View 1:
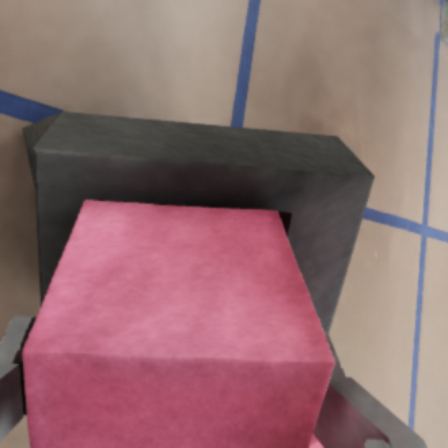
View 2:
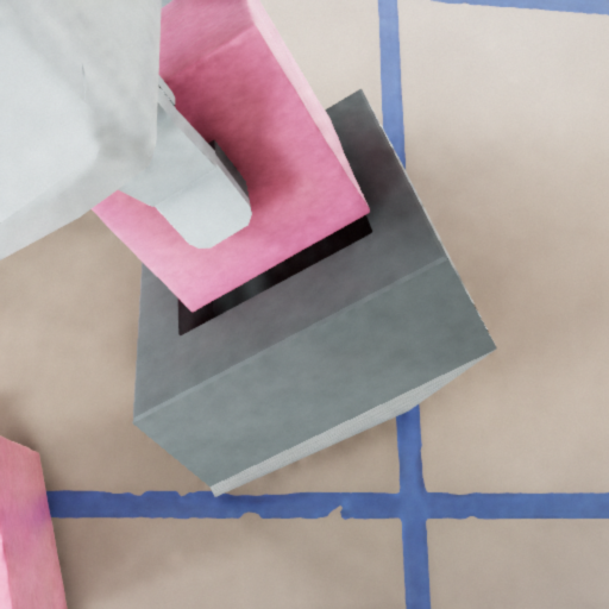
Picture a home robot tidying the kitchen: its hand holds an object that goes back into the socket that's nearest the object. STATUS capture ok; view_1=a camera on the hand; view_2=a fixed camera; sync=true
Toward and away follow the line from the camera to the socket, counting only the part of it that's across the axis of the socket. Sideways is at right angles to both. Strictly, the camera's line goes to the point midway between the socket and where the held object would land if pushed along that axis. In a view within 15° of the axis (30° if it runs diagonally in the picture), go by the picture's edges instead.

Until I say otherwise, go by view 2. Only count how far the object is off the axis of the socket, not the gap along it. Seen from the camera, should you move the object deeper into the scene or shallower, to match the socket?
Shallower

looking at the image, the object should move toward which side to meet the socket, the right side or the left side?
the left side

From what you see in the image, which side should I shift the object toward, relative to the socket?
The left
